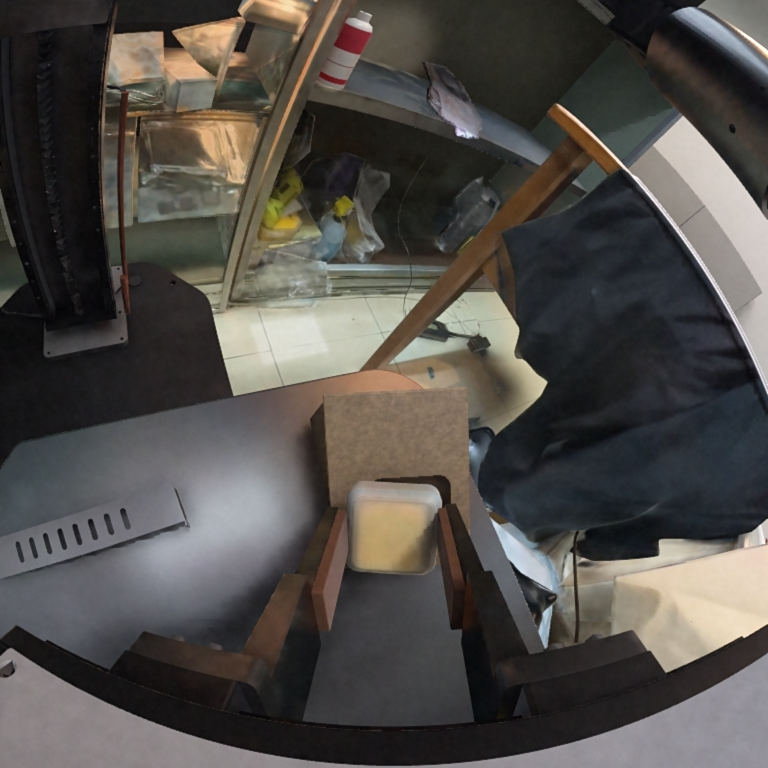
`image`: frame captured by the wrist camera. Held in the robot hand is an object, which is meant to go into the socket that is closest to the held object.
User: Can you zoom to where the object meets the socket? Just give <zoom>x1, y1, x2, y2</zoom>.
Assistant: <zoom>270, 440, 470, 640</zoom>
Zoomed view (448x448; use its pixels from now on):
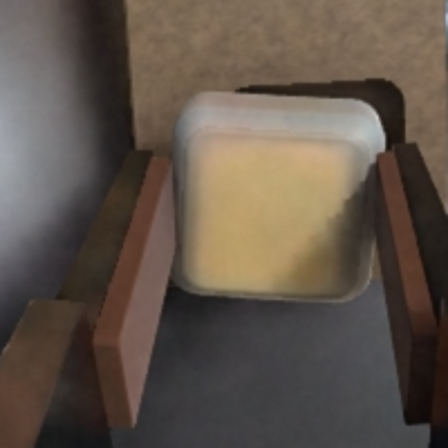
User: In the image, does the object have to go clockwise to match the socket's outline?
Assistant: No.
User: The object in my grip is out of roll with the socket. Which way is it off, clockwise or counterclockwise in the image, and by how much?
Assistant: Clockwise, by 6.3°.
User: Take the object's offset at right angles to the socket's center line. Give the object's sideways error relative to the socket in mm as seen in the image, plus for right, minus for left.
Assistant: -7.8 mm
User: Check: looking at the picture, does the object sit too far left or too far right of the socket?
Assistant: Too far left
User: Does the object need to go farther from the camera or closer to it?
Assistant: Farther from the camera, by 4.3 mm.
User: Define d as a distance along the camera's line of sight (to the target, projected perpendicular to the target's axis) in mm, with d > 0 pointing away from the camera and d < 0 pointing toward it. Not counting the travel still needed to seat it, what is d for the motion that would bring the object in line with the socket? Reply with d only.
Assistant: 4.3
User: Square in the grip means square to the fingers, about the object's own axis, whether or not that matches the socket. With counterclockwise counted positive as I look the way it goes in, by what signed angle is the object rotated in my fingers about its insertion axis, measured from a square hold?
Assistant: -5.6°
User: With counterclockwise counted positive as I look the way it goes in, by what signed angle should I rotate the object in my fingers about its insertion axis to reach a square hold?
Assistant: 5.6°
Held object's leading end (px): x=274, y=188
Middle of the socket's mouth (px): x=317, y=168
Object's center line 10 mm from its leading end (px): x=273, y=209
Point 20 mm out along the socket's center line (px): x=320, y=204
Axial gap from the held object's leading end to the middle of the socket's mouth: 22.5 mm
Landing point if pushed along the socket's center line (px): x=277, y=148
